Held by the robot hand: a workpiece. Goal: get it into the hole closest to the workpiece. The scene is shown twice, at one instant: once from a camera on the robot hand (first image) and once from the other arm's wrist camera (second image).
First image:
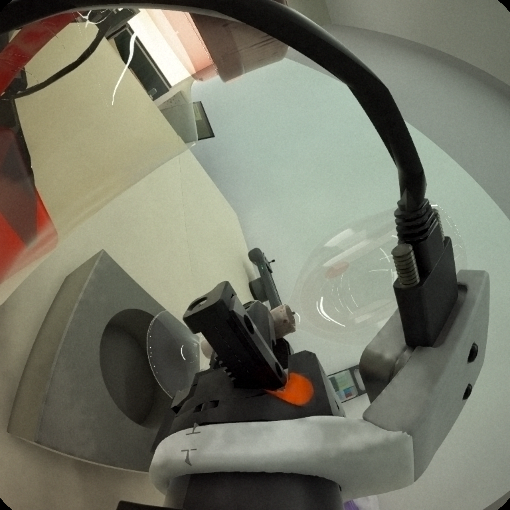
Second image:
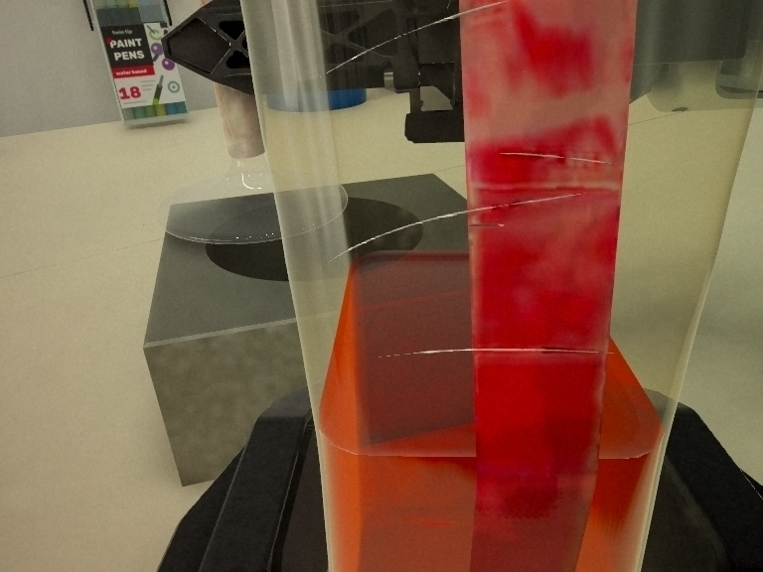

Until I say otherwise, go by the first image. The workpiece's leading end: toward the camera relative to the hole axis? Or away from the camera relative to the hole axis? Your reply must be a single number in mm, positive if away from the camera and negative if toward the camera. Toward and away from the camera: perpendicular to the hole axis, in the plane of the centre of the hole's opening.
+32
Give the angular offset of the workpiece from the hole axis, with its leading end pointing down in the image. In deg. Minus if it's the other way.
+1
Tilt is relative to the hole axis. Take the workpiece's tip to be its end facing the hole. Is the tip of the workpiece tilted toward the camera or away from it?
away
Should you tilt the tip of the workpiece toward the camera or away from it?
toward
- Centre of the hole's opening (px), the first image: (150, 367)
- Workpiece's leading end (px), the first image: (183, 357)
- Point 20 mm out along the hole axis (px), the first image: (176, 360)
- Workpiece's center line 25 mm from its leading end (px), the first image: (213, 347)
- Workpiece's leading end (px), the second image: (254, 205)
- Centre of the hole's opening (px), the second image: (315, 232)
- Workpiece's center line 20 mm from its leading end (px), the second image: (247, 151)
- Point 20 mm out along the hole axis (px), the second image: (310, 174)
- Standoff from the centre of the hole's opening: 3 mm
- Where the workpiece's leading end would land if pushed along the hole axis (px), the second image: (256, 214)
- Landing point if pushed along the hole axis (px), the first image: (179, 358)
